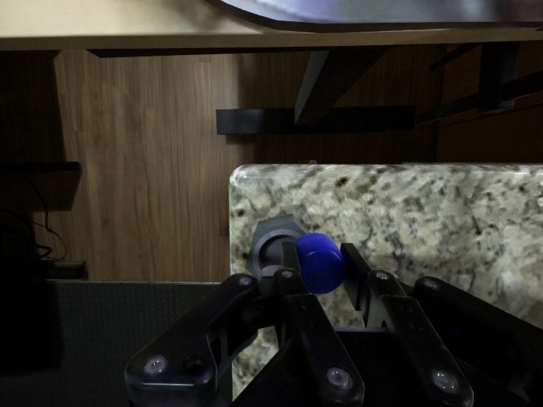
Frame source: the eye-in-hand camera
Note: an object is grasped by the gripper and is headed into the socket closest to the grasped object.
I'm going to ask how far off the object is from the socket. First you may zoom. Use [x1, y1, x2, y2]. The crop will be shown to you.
[230, 170, 390, 330]
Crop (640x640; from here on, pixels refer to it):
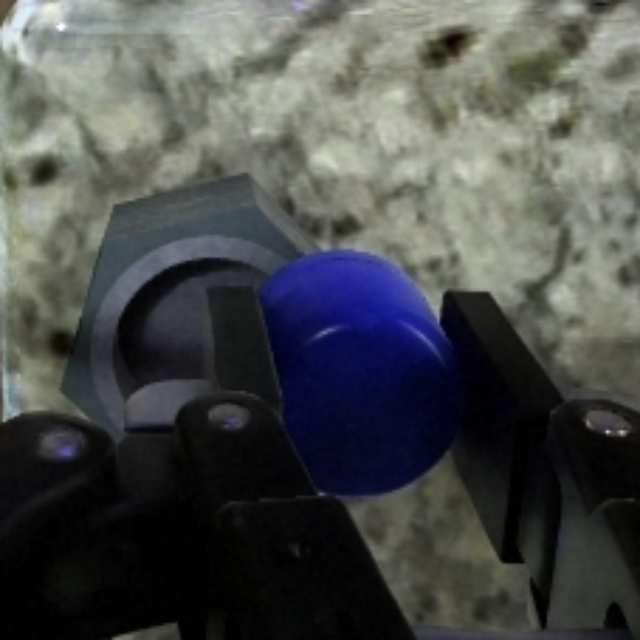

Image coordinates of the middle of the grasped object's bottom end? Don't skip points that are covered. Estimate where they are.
(335, 340)

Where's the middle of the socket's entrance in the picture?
(212, 355)

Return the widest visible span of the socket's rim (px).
200 px

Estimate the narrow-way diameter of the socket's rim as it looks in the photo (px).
192 px

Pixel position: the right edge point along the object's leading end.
(432, 319)

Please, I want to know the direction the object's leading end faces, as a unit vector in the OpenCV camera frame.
[-0.02, -0.26, 0.97]

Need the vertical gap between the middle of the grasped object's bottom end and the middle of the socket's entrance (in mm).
3.6 mm

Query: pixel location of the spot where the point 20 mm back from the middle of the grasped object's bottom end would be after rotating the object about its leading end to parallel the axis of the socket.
(355, 388)

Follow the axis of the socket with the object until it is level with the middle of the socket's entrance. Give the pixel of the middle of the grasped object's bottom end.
(332, 333)

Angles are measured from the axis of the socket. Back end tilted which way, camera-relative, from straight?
Away from the camera.

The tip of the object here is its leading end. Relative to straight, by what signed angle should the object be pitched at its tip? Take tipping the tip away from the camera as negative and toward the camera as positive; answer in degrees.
-7°
